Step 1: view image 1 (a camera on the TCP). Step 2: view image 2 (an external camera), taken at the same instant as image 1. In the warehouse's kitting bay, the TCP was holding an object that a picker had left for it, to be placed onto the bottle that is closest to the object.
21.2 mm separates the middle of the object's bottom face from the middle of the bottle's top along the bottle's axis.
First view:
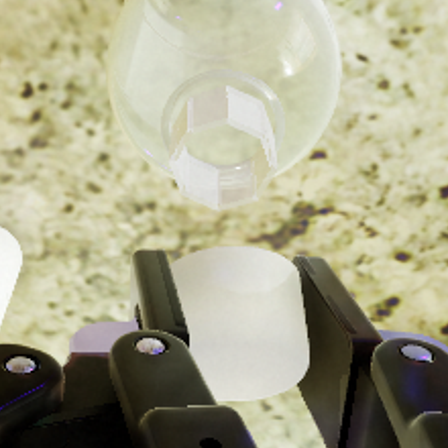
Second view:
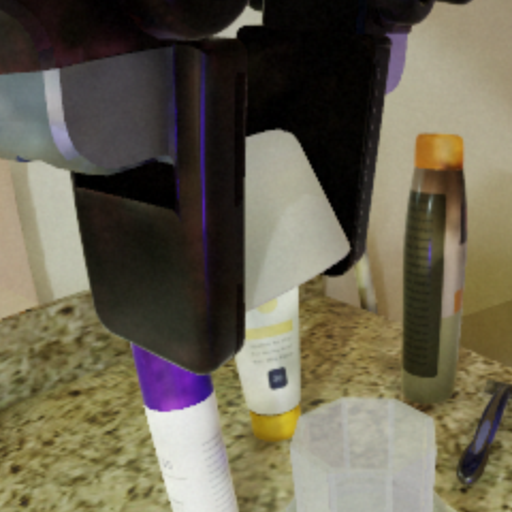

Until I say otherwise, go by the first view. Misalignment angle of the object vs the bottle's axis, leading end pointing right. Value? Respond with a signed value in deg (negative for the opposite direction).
-3
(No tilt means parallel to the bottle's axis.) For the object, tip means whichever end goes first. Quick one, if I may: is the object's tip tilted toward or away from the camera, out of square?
Toward
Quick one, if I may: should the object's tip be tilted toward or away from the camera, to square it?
Away
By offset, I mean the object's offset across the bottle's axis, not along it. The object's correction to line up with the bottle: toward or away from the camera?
Toward
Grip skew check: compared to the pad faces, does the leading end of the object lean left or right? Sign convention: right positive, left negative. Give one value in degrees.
1
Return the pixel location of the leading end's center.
x=228, y=284
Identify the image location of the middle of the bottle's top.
x=223, y=166
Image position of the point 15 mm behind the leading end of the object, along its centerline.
x=234, y=353
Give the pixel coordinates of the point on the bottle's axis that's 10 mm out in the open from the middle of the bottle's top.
x=223, y=191
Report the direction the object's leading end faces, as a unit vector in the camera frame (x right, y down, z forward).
[0.03, -0.78, 0.62]
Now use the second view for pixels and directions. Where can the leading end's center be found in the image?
x=260, y=289
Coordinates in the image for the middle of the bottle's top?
x=363, y=431
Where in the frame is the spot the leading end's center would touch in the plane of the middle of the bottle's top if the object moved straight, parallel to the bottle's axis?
x=275, y=418
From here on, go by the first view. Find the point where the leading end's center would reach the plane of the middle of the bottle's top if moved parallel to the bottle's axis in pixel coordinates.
x=226, y=224
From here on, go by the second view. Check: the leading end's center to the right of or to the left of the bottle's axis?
left
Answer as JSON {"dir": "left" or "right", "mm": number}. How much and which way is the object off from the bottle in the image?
{"dir": "left", "mm": 13.4}
